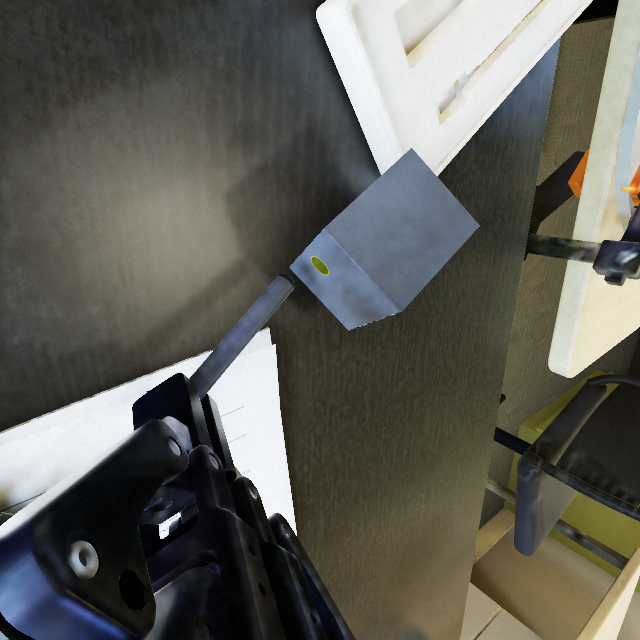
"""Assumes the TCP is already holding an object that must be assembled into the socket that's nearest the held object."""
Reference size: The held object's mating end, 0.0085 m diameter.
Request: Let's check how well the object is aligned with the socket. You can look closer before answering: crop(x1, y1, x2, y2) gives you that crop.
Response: crop(240, 200, 350, 310)
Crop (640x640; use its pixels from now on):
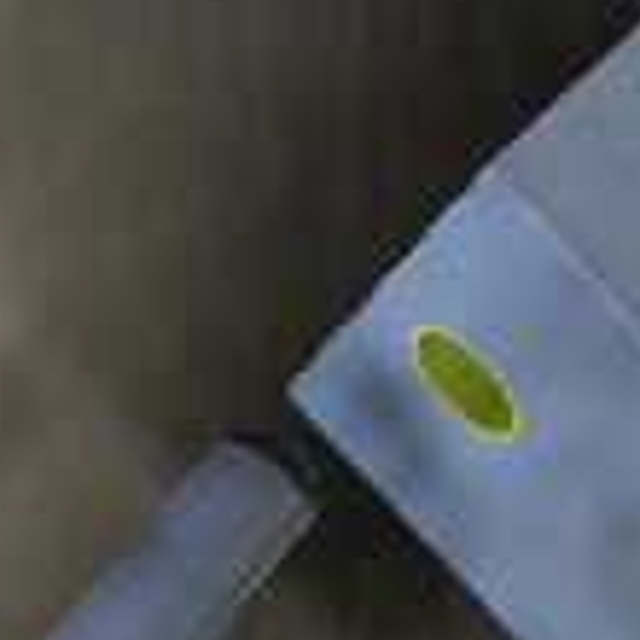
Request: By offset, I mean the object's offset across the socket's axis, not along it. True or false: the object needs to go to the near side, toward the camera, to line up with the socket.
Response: True
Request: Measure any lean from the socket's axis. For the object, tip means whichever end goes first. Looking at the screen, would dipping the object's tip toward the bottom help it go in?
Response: Yes
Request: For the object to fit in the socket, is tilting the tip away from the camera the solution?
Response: No
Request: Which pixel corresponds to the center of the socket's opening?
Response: (464, 383)
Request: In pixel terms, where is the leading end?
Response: (291, 448)
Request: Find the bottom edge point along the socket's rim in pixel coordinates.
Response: (510, 432)
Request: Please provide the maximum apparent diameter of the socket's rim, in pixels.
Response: 133 px
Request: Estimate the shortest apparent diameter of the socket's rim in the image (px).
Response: 52 px
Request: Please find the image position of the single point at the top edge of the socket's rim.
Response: (418, 334)
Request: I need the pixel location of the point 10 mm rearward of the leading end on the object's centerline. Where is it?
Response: (207, 548)
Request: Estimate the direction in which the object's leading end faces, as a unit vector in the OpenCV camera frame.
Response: [0.56, -0.73, 0.39]
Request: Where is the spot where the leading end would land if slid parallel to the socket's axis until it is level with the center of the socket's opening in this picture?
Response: (392, 354)
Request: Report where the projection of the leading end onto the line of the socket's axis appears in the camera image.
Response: (362, 481)
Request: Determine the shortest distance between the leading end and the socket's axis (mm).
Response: 8 mm
